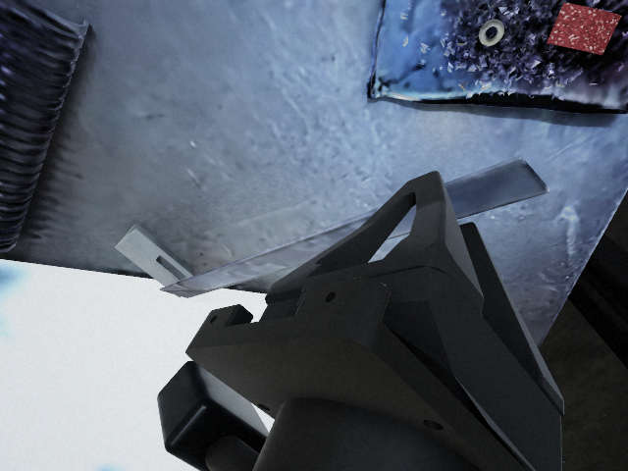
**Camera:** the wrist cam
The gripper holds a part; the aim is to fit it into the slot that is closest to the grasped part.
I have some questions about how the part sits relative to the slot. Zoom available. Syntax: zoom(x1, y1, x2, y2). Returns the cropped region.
zoom(110, 240, 230, 360)
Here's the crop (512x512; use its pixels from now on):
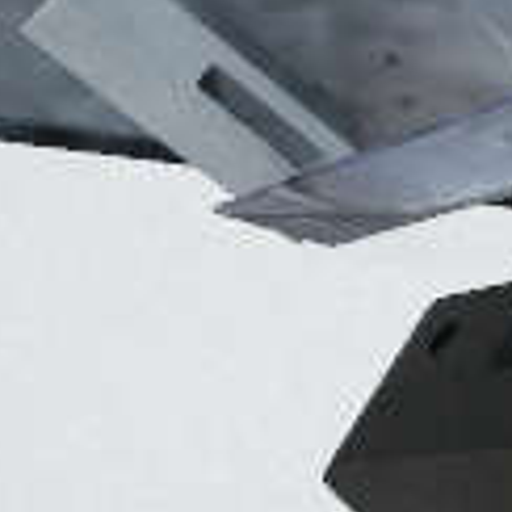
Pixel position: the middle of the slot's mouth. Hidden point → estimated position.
(264, 121)
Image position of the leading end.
(274, 227)
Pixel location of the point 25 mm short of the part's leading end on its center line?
(329, 209)
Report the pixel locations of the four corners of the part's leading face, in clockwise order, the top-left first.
(215, 205), (332, 240), (330, 248), (212, 213)
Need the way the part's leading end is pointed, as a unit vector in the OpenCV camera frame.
[-0.68, 0.24, 0.69]
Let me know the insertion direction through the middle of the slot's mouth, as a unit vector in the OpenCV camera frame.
[-0.67, 0.25, 0.70]
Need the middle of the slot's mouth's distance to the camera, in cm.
37.7 cm
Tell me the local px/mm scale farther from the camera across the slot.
4.6
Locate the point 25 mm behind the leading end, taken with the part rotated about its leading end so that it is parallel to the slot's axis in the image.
(327, 209)
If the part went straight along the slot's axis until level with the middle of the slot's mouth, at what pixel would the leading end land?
(270, 228)
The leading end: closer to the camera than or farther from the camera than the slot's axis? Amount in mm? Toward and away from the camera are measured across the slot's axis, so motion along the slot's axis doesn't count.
7 mm closer
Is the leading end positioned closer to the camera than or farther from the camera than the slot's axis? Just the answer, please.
Closer
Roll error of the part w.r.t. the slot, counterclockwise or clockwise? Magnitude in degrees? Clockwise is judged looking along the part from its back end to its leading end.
22 deg counterclockwise
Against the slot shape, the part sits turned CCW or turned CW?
CCW
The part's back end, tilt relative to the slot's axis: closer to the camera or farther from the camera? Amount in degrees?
1 deg farther
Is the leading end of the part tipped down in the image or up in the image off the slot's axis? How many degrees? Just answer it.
0 deg
